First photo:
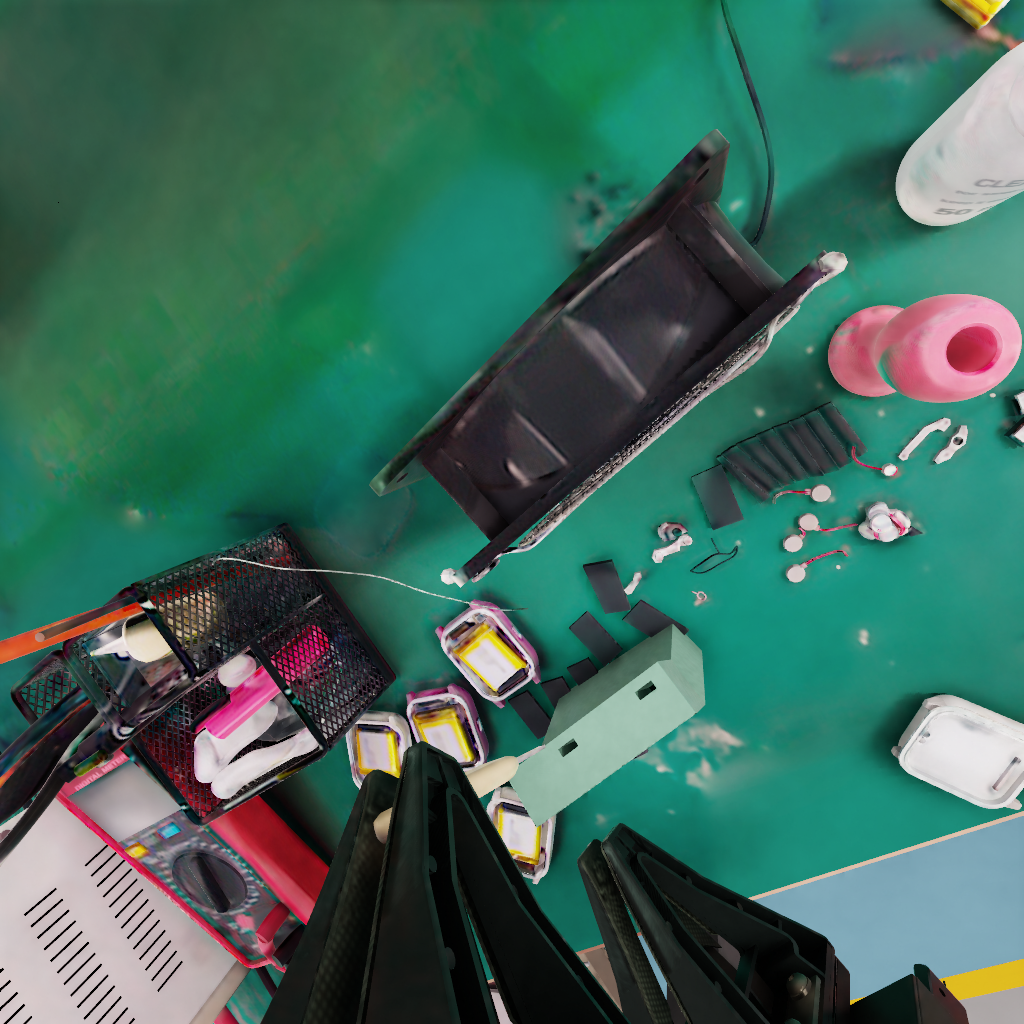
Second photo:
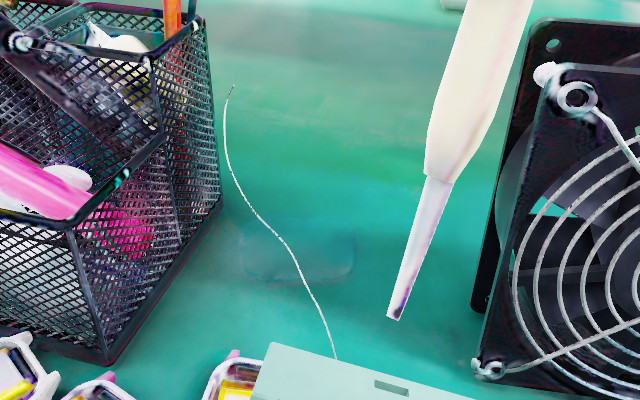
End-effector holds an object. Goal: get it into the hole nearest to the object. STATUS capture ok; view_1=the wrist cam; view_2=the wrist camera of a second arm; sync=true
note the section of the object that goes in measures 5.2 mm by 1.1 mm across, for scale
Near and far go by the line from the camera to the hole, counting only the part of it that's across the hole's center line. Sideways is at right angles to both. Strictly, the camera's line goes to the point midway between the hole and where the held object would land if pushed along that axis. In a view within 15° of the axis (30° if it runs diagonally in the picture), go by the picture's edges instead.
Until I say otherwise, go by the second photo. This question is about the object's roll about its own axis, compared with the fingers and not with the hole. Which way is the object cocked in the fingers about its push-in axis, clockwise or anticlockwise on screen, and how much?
clockwise, 13°

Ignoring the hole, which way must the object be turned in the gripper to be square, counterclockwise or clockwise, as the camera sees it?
It must be turned counterclockwise in the gripper.

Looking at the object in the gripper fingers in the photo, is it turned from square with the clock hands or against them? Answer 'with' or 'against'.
with

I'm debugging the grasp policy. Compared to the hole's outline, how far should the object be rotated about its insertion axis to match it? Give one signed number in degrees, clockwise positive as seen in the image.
-16°

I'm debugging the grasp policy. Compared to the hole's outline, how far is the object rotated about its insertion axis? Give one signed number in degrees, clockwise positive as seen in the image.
16°

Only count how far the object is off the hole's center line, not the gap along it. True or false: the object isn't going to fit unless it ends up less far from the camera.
True

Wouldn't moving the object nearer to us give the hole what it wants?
Yes

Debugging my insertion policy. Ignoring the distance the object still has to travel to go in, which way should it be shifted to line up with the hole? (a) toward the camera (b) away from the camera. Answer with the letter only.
a

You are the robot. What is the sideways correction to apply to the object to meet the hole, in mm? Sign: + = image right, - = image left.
+4.1 mm

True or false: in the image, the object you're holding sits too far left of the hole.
True
